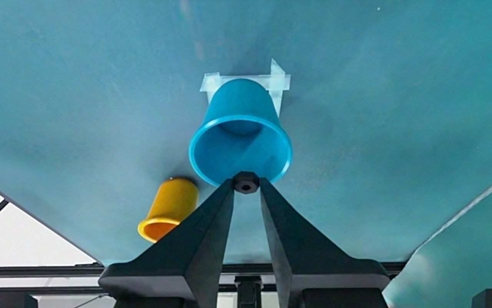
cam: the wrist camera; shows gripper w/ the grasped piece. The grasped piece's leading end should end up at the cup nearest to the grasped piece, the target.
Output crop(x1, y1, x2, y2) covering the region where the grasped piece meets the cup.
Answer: crop(120, 40, 330, 250)
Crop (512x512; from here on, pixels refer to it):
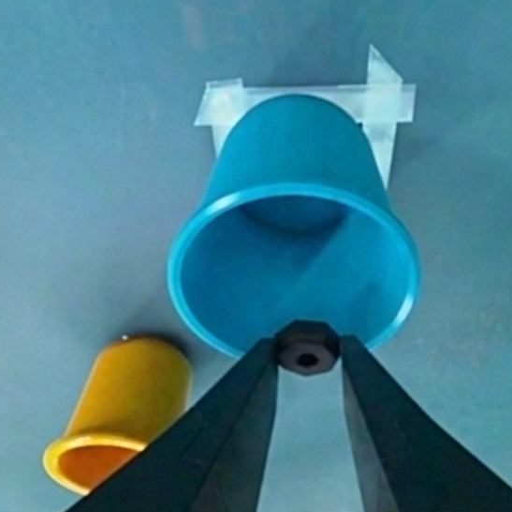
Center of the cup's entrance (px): (295, 293)
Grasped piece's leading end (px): (308, 340)
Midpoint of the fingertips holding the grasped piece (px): (314, 345)
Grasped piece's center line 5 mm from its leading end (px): (307, 354)
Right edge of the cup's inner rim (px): (410, 294)
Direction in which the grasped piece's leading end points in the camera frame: [0.04, -0.68, 0.73]
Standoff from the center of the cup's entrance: 8 mm
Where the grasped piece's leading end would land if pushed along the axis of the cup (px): (308, 318)
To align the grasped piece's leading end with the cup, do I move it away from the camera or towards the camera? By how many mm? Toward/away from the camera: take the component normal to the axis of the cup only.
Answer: Towards, 10 mm
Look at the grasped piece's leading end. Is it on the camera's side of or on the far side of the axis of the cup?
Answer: Far side
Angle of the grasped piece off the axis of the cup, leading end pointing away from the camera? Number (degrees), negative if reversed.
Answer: -1
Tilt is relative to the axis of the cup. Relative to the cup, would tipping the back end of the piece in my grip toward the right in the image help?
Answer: Yes
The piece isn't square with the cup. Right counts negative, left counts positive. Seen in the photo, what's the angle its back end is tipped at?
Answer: 2°
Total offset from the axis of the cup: 10 mm
